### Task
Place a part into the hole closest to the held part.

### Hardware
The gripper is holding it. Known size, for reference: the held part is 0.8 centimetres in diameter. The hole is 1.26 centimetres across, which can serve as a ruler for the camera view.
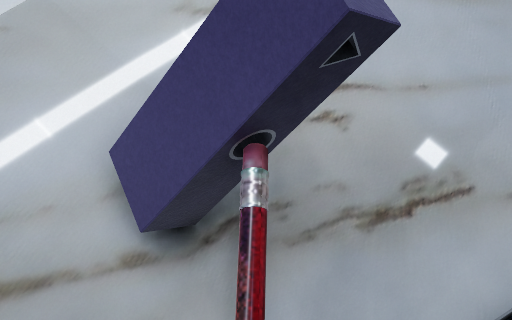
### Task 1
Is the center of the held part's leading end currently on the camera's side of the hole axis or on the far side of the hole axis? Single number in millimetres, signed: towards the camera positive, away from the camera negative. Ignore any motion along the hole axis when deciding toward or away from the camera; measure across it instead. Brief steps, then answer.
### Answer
Leading end at (255, 147), hole at (252, 145)
Gap along the axis ≈ 2.1 mm
Pushed straight in, it lands at (252, 141)
Its miss has a component of 2.9 px towards the camera
Scale that way ≈ 1.39 px/mm
Offset = 2.9 / 1.39 = 2.1 mm
=> 2.1
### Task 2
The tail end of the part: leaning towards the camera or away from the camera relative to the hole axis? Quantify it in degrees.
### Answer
6° towards
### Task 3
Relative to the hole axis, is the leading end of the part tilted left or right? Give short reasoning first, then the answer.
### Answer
Leading end at (255, 147)
30 mm back along its center line: (252, 249)
If it were straight, that would be at (303, 238)
The difference has a component of 50.0 px left
At about 3.76 px/mm, that's 50.0 / 3.76 = 13.3 mm
Its tail end leans asin(13.3 / 30) = 26° that way, so its leading end points right
=> Right
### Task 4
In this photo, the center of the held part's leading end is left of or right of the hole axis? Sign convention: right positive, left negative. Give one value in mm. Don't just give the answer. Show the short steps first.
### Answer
Leading end at (255, 147), hole at (252, 145)
Gap along the axis ≈ 2.1 mm
Pushed straight in, it lands at (252, 141)
Its miss has a component of 1.7 px right
Scale that way ≈ 3.43 px/mm
Offset = 1.7 / 3.43 = 0.5 mm
=> 0.5
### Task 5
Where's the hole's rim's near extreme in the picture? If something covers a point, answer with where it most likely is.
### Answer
(248, 136)
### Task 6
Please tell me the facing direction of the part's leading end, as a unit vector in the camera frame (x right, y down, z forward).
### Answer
[0.03, -0.91, 0.42]
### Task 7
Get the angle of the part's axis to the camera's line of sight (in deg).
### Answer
64
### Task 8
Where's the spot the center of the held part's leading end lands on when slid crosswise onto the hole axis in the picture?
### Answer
(255, 150)
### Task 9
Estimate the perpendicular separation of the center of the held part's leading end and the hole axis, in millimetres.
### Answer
2.2
